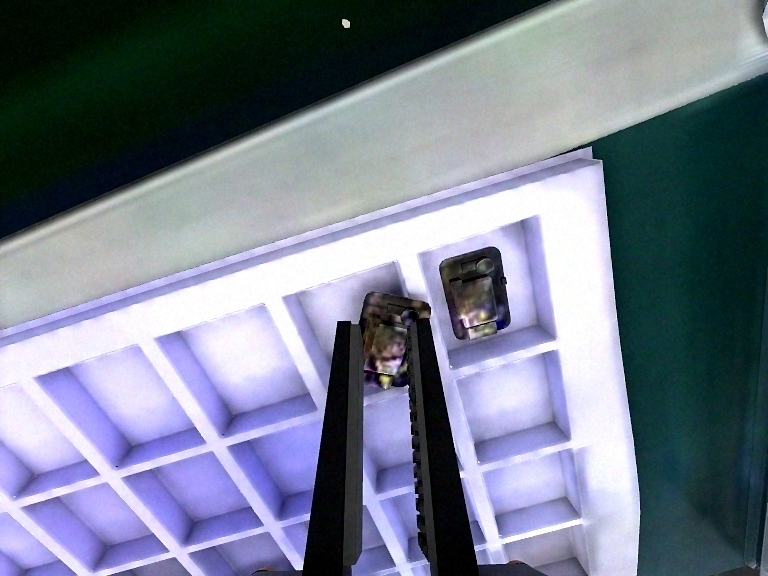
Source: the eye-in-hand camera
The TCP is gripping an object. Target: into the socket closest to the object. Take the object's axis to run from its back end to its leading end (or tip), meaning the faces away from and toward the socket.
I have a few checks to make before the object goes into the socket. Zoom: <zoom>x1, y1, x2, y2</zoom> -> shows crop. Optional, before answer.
<zoom>240, 200, 540, 500</zoom>
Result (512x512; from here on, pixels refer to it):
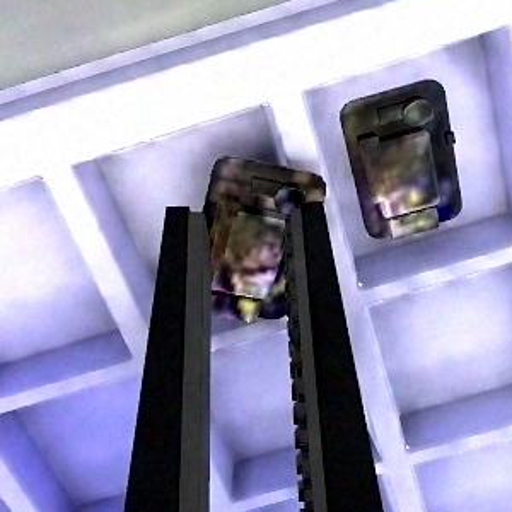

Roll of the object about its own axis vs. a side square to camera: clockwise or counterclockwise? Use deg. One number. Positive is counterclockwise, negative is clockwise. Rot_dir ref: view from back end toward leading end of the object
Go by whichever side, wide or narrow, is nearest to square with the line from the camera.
-19

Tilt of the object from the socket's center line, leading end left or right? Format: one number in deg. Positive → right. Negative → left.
+1

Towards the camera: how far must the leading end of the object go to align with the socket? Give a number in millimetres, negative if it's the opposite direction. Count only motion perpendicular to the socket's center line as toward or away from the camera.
-0.7

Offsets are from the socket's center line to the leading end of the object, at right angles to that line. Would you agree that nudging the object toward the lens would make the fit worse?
Yes

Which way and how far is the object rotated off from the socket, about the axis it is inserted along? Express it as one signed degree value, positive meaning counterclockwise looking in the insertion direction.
-31°

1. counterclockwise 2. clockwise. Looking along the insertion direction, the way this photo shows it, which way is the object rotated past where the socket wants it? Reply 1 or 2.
2

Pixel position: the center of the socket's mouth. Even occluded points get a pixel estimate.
(209, 237)

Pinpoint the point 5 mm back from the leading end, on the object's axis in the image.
(253, 251)

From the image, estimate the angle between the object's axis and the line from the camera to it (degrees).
30°

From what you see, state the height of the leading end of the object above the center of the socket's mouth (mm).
4.0 mm

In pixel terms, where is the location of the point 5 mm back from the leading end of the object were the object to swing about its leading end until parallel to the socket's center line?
(254, 251)

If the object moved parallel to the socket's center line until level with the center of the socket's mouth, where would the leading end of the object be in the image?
(251, 232)

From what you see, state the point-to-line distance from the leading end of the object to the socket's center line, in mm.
10.2 mm
